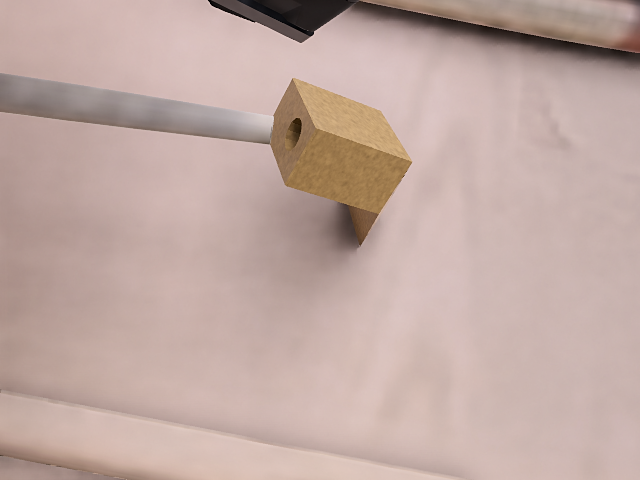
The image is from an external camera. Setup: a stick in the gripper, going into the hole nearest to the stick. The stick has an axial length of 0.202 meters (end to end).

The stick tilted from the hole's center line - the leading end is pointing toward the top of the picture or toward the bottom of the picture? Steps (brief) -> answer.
Leading end at [271, 130]
50 mm back along its center line: [91, 105]
If it were straight, that would be at [90, 69]
The difference has a component of 36.2 px toward the bottom of the picture
At about 3.87 px/mm, that's 36.2 / 3.87 = 9.4 mm
Its tail end leans asin(9.4 / 50) = 11° that way, so its leading end points toward the top of the picture
=> Up
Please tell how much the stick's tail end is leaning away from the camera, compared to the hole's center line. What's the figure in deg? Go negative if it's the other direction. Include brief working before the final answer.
If it were straight, the stick would be seen about 68° from end-on
It's seen about 94° from end-on
Its tail end leans 94 - 68 = 26° further from the camera, so its leading end points nearer to the camera
=> +26
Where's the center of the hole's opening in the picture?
[293, 134]
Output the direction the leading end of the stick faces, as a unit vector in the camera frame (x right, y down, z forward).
[0.99, 0.13, 0.02]
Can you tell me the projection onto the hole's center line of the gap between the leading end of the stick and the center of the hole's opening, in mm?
6.7 mm
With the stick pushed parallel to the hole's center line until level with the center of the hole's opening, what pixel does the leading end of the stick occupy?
[292, 137]
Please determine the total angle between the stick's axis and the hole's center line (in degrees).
27°
